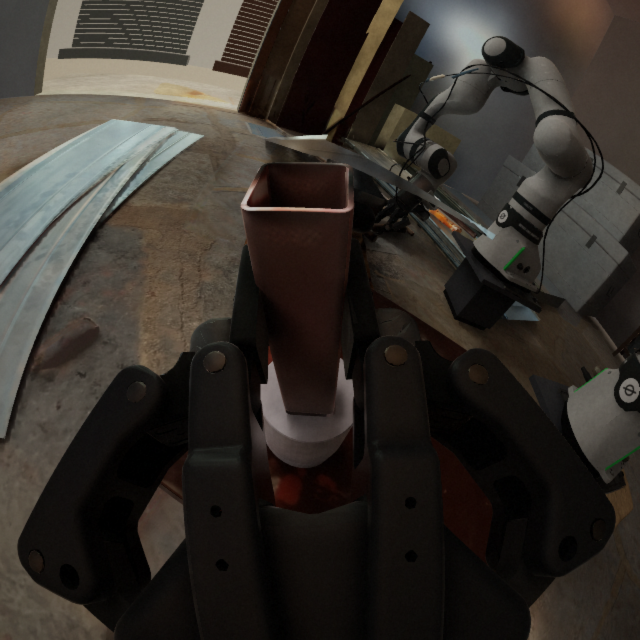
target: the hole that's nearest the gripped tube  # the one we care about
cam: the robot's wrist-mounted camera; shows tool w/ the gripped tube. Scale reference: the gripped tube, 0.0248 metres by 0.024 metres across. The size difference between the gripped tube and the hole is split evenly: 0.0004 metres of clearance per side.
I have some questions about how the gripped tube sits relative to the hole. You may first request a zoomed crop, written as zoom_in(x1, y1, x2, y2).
zoom_in(230, 240, 430, 440)
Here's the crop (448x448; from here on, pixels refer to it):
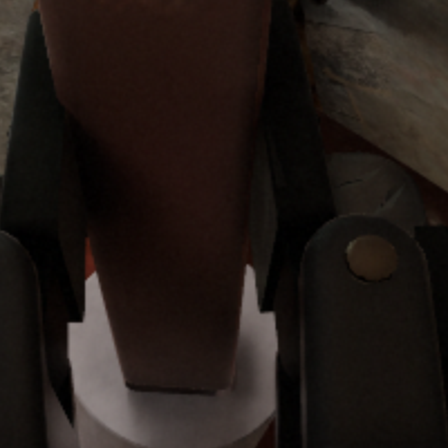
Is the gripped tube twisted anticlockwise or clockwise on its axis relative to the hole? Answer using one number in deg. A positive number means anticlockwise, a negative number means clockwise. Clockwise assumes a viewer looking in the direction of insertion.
-3
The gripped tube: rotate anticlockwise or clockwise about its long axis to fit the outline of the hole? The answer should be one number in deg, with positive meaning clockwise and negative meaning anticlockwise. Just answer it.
-3
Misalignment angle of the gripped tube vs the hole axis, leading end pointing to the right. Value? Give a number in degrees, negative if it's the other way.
+6
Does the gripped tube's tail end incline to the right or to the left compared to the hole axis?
Left
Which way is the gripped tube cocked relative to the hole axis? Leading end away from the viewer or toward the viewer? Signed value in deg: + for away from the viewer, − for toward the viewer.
+1
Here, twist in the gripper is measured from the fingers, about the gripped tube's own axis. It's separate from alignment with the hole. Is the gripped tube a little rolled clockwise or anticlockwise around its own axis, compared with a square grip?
Clockwise
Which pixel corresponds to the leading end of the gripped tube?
(181, 335)
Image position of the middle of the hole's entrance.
(181, 340)
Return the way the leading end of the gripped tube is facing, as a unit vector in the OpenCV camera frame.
[0.00, 0.61, 0.79]
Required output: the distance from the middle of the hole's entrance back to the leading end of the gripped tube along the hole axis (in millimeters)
2.4
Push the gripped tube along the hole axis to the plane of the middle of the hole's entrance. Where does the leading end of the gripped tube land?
(180, 340)
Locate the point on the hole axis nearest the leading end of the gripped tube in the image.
(181, 336)
